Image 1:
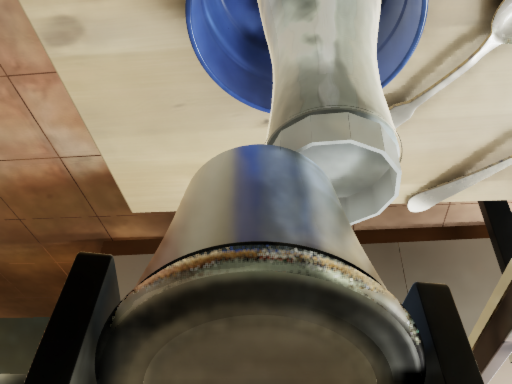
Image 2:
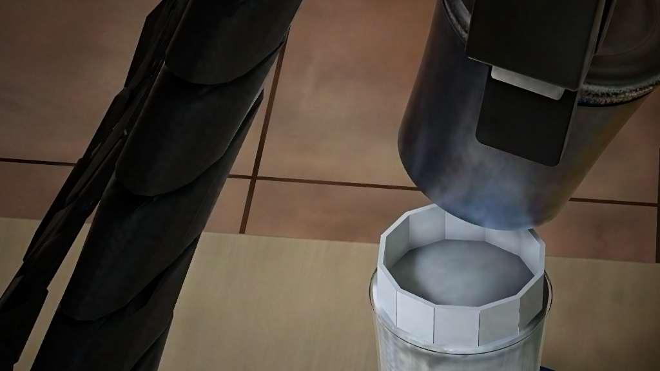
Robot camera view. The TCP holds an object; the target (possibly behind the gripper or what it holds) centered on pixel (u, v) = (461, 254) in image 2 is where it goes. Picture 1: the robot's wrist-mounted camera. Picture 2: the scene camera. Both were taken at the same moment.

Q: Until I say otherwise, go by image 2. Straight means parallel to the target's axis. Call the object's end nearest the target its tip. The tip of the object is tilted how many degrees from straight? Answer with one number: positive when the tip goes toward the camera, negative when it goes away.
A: -6°
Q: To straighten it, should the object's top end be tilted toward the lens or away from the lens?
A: Away from the lens, 6 degrees.
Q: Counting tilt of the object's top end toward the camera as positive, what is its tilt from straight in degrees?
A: 6°
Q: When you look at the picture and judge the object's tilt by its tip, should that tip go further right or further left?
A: The tip should go further right.
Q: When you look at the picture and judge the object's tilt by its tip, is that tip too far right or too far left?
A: The tip is too far left.
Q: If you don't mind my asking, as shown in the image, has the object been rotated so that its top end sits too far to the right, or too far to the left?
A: Its top end sits 18° too far to the right.
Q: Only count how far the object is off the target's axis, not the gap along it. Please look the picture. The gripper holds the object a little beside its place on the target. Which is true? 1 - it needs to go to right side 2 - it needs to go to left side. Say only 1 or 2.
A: 2
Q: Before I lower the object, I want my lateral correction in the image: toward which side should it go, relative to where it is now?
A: The left.
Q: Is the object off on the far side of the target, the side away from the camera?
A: Yes
